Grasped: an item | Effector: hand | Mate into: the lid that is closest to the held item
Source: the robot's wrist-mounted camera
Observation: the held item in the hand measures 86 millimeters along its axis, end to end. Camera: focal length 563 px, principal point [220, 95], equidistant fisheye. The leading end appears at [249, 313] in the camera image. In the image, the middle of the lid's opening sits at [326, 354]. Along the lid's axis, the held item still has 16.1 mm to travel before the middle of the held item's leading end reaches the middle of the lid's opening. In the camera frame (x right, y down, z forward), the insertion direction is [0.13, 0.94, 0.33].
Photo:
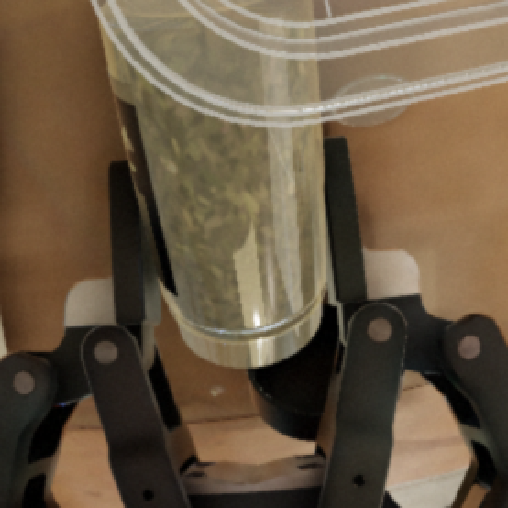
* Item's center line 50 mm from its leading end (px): [226, 150]
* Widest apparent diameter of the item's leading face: 143 px
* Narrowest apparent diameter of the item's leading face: 99 px
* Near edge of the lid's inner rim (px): [335, 412]
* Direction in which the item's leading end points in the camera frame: [0.13, 0.91, 0.39]
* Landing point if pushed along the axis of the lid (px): [255, 354]

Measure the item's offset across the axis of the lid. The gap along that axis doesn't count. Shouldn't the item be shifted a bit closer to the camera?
Yes

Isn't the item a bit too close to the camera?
No

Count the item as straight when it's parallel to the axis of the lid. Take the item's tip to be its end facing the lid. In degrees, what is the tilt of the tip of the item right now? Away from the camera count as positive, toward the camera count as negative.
+4°

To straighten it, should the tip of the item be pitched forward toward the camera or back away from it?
The tip should be pitched forward toward the camera.
